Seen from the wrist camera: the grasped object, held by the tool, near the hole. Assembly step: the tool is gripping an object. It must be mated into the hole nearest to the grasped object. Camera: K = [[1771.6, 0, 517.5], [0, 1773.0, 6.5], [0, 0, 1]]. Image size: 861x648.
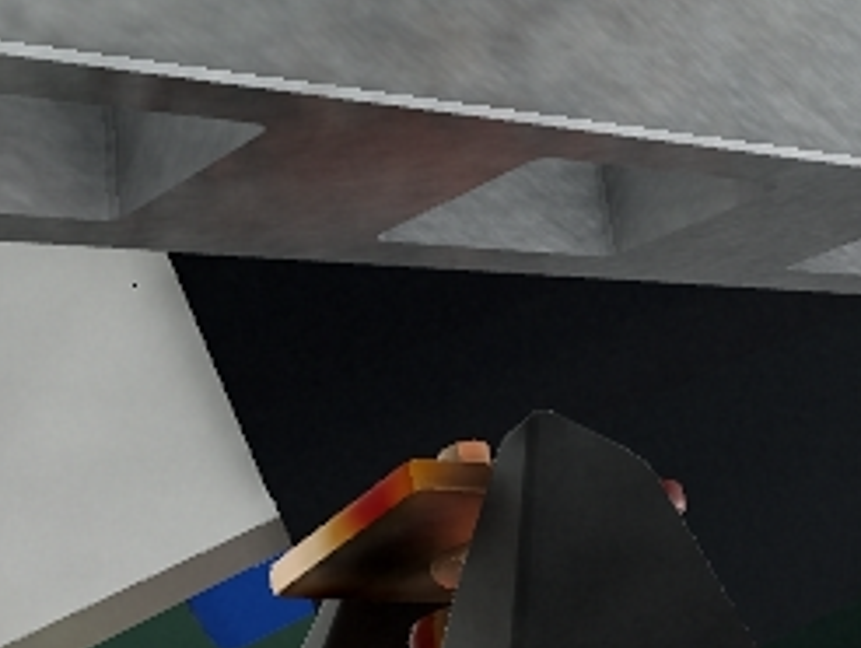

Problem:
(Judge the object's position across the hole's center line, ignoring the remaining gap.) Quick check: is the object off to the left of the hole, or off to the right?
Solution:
It's off to the left.

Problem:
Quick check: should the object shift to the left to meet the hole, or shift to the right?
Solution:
It should shift to the right.

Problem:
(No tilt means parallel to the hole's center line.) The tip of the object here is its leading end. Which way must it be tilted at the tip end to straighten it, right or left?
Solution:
right

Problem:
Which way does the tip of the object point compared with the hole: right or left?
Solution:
Left

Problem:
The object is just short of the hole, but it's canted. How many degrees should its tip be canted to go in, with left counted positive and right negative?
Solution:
-4°

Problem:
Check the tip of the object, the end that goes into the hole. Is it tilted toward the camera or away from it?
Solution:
Away from it

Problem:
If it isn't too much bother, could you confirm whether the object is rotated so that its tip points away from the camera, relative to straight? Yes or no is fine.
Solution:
Yes

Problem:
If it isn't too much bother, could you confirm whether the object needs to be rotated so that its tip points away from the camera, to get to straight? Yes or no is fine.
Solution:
No
